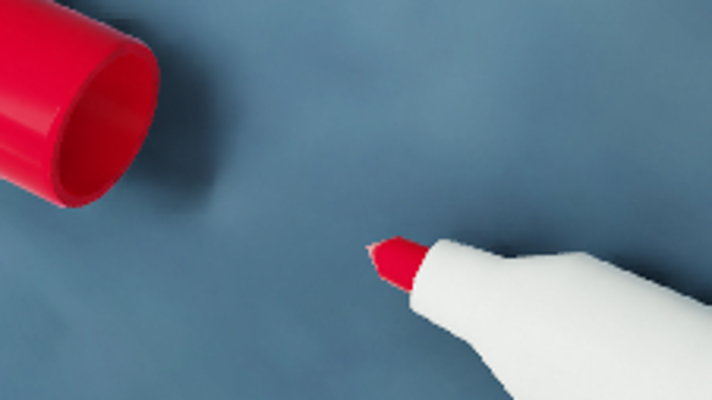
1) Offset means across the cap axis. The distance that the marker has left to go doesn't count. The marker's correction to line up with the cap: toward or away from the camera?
Toward
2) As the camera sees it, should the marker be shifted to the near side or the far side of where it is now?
the near side
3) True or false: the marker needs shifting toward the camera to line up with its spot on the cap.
True
